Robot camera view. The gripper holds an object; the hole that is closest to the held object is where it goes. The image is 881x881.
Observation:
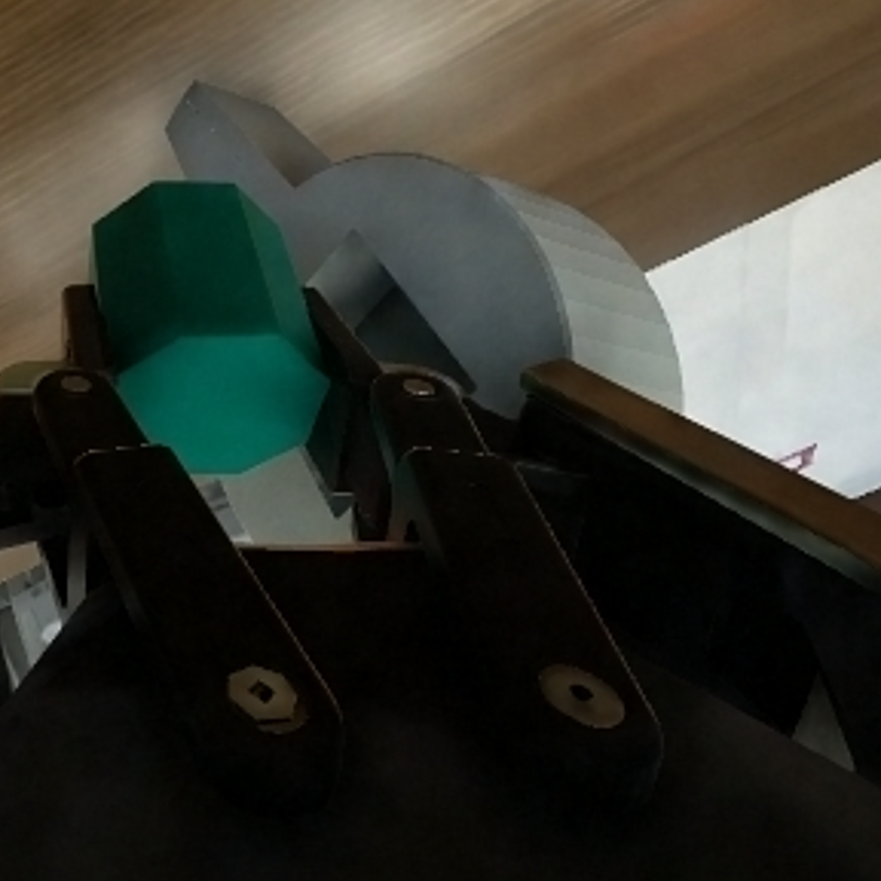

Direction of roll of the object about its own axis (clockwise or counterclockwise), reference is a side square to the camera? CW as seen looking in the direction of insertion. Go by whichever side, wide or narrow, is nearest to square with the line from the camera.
Clockwise
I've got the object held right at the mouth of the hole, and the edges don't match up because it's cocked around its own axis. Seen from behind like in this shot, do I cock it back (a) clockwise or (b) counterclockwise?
b
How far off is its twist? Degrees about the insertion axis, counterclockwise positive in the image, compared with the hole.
-7
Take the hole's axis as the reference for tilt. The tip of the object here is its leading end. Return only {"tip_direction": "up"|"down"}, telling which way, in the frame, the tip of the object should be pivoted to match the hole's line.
{"tip_direction": "up"}
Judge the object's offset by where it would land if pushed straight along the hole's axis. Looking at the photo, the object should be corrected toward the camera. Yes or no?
Yes
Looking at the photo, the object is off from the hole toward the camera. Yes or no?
No
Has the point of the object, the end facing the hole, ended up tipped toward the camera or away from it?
Away from it
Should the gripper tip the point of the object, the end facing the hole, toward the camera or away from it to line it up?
Toward the camera
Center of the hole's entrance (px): (345, 368)
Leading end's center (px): (252, 371)
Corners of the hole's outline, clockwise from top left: (353, 226), (478, 387), (336, 520), (247, 354)
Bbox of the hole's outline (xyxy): [247, 226, 478, 520]
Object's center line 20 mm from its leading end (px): (191, 321)
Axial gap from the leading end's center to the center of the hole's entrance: 0.0197 m
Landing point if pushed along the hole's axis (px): (326, 384)
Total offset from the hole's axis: 0.0058 m
